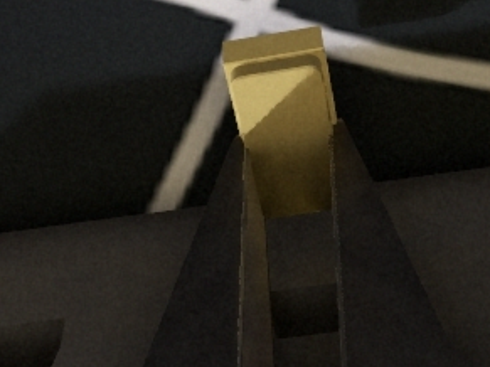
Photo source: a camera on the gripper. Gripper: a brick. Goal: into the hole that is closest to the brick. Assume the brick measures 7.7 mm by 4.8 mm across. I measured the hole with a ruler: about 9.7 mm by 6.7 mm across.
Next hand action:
Tilt the brick's back end 9 deg away from the camera, pivoting on its leading end. Shift the brick 3.2 mm towards the camera. Then guide it straight in.
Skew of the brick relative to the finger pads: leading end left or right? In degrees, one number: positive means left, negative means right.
0
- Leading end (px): (303, 198)
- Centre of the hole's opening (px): (323, 308)
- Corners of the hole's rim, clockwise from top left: (266, 291), (376, 277), (382, 325), (267, 340)
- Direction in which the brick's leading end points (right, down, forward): [0.18, 0.74, 0.65]
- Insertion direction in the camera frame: [0.16, 0.84, 0.52]
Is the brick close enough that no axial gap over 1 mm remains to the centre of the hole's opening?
No
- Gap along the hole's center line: 9.3 mm
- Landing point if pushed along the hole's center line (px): (317, 286)
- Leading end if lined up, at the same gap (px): (308, 219)
